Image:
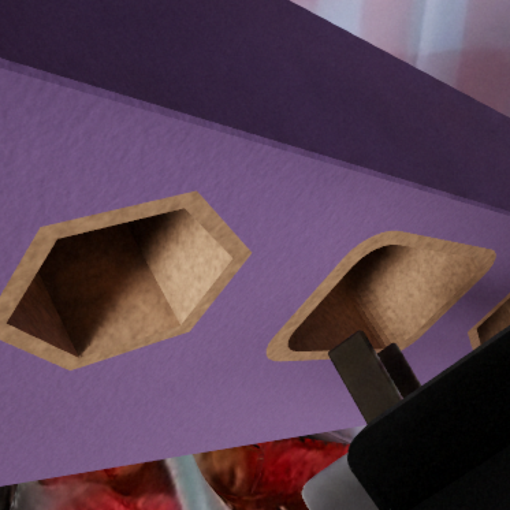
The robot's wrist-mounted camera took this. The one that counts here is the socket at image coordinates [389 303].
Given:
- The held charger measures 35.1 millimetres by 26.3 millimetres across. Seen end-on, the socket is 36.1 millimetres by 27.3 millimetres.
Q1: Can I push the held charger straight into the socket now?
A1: No. Swing the held charger's tail end 2° to the right and 2° toward the viewer, pivoting on its leading end. Twist it 16° anticlockwise, as seen from its tail end. Shift the held charger 7.4 mm to the right and 21.1 mm away from the viewer. Then guide it straight in.

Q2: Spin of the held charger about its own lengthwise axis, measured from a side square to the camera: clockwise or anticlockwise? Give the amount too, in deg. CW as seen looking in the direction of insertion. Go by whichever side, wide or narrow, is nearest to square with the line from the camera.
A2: 17° anticlockwise
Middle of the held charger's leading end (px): (363, 347)
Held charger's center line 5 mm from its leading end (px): (379, 375)
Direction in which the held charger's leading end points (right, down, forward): [-0.49, -0.82, 0.28]
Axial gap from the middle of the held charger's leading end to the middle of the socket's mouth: 12.9 mm
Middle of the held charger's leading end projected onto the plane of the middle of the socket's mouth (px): (321, 281)
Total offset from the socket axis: 22.3 mm
